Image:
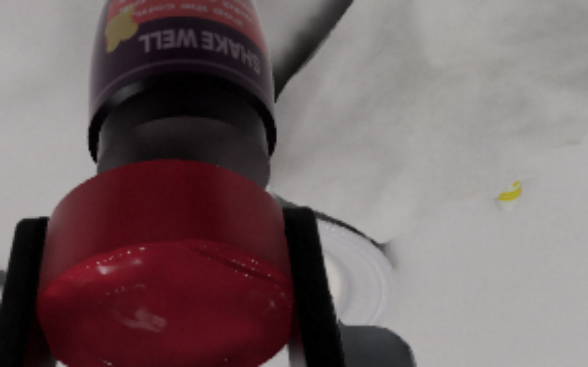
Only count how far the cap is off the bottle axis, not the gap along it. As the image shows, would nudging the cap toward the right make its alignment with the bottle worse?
No

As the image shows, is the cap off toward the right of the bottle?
No

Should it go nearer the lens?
No

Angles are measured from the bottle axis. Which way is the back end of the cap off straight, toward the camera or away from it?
Toward the camera, by 3°.

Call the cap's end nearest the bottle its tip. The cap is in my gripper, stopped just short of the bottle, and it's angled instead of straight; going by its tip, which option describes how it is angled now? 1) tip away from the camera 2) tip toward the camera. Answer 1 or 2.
1
